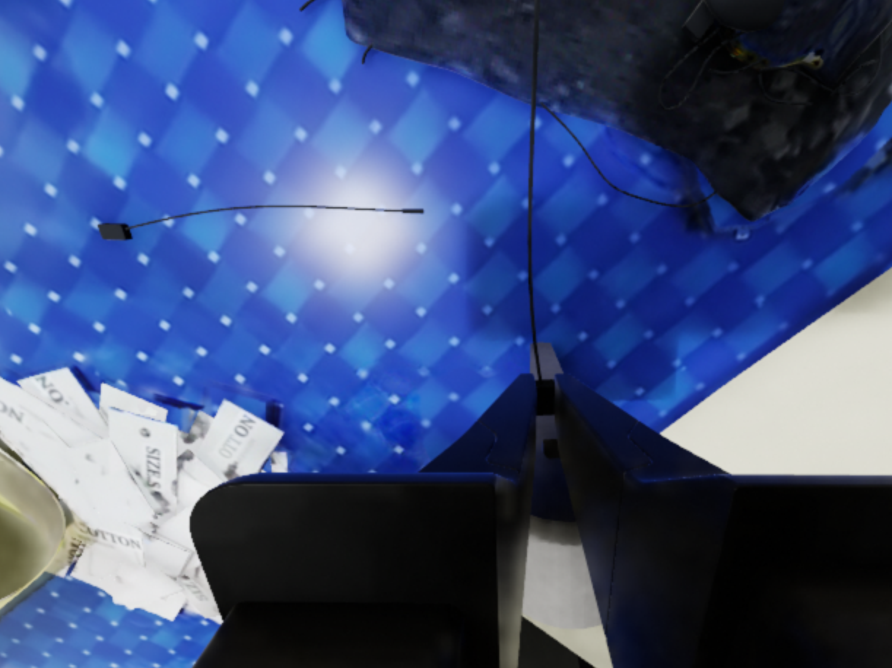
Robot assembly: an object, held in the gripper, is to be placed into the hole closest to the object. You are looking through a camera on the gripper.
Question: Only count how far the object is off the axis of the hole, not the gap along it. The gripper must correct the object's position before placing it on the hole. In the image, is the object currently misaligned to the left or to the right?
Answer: To the left

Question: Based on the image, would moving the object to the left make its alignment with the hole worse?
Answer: Yes

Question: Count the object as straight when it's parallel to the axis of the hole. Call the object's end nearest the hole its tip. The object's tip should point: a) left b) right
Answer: b

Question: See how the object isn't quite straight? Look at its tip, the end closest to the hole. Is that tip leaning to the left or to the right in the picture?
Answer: Left

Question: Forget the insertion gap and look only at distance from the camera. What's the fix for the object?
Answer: Move it toward the camera.

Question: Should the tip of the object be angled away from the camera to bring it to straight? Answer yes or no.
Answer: no

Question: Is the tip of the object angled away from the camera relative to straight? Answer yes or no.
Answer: yes

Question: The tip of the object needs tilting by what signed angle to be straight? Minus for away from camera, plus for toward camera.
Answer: +8°
